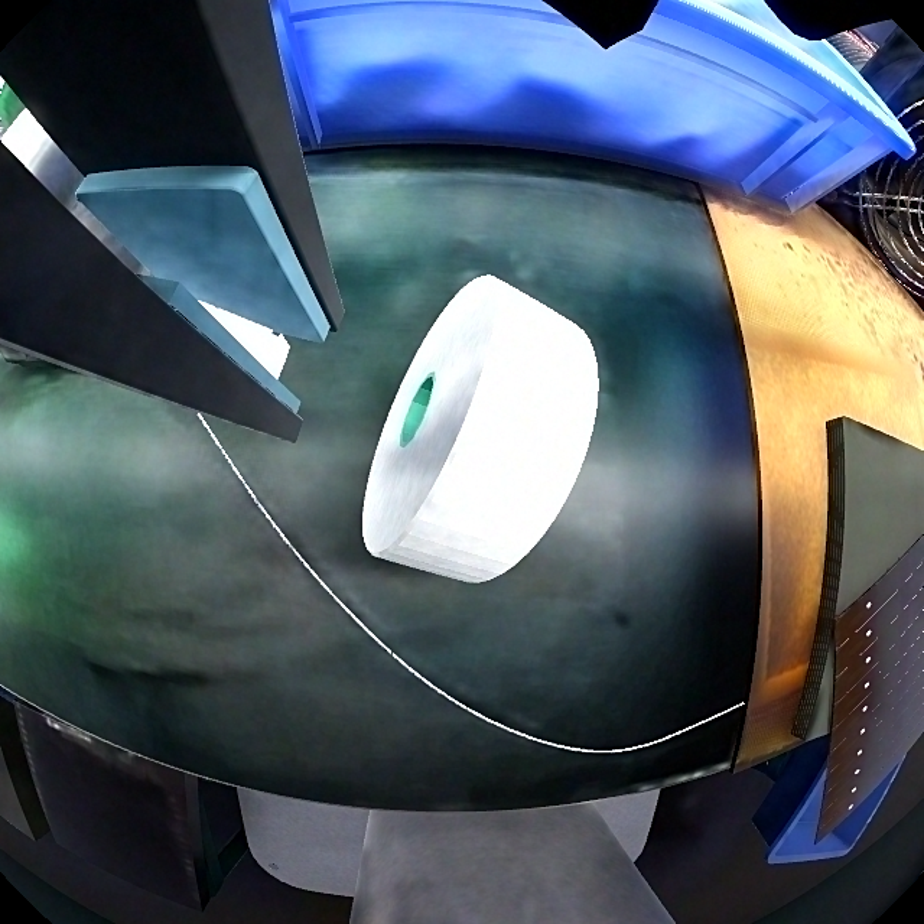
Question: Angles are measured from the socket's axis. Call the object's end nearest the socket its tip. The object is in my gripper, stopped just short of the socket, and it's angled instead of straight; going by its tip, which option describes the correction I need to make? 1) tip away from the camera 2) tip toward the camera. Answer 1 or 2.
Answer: 2
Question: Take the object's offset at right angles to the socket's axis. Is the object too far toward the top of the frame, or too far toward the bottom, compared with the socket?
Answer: Too far toward the bottom
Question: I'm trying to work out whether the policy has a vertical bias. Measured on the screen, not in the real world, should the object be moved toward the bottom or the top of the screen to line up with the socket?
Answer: Top
